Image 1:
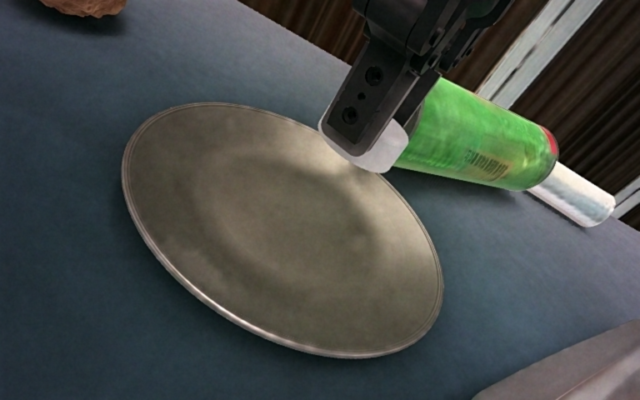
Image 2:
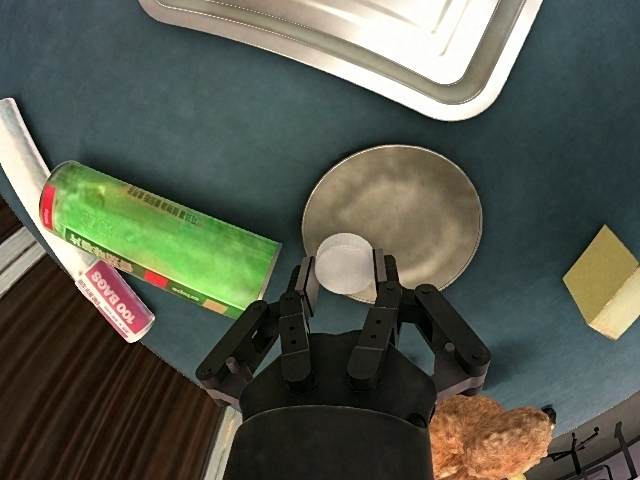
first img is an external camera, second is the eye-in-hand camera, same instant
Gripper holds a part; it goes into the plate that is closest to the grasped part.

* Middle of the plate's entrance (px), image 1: (307, 195)
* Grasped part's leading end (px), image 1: (354, 145)
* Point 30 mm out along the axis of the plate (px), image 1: (344, 136)
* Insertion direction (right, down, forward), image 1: [-0.47, 0.72, 0.52]
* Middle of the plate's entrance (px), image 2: (394, 236)
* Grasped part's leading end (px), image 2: (345, 257)
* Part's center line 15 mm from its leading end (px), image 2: (344, 270)
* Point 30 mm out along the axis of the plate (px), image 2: (399, 260)
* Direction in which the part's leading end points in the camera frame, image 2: [0.11, -0.50, 0.86]
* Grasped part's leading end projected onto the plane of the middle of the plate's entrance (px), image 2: (346, 245)
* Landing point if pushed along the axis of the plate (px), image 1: (338, 170)
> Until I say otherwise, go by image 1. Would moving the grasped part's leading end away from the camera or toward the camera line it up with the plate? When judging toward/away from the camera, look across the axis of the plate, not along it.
Toward
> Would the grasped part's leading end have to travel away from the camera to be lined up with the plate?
No
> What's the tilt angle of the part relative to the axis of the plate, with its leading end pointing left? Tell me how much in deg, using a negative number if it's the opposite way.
1.2
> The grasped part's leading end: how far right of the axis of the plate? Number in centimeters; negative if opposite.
0.54
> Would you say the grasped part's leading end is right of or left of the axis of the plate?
Right
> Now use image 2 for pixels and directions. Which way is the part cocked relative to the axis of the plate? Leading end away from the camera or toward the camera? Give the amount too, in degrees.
Away, 1.0 degrees
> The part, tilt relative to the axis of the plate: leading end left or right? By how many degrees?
Right, 0.6 degrees
